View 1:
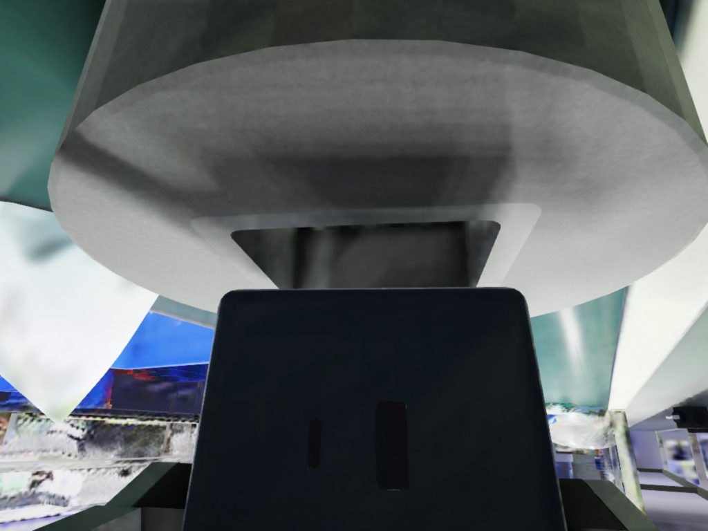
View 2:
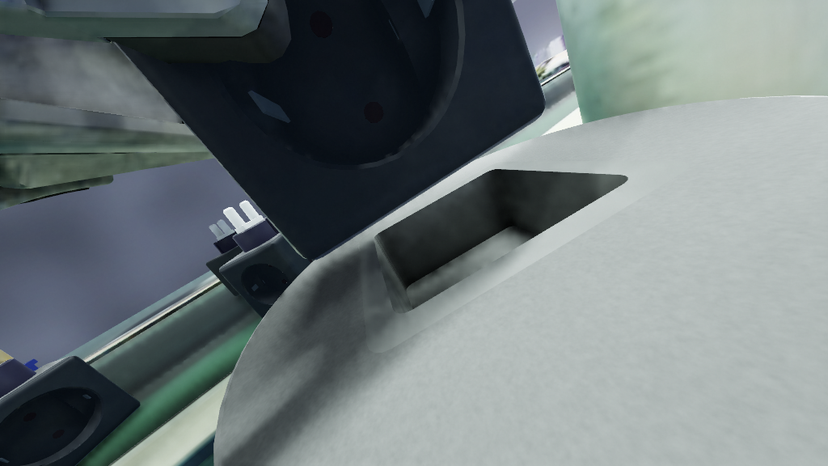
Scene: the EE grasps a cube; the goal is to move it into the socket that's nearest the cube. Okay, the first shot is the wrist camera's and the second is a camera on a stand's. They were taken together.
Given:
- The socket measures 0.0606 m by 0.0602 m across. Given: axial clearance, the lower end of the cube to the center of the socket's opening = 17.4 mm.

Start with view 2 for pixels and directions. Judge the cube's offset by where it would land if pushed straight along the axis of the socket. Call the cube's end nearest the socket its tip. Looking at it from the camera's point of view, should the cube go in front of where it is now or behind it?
behind

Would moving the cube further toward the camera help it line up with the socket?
No

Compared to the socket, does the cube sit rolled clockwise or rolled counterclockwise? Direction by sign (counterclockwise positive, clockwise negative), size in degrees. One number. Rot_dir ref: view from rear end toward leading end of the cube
-4

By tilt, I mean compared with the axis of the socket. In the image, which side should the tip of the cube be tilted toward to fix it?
Left
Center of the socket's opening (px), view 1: (371, 273)
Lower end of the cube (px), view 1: (372, 327)
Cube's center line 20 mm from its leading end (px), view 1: (372, 413)
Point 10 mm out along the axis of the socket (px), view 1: (371, 308)
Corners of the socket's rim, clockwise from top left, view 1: (224, 230), (504, 218), (469, 303), (294, 305)
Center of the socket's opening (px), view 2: (461, 215)
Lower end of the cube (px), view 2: (410, 181)
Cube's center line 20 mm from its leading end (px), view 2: (372, 118)
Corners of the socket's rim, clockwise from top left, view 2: (372, 236), (492, 168), (637, 175), (394, 320)
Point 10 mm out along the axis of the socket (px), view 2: (449, 188)
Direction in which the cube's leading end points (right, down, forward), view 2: [0.51, 0.79, 0.33]
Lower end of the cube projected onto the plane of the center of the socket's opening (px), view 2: (435, 229)
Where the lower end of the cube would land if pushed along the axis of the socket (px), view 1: (372, 260)
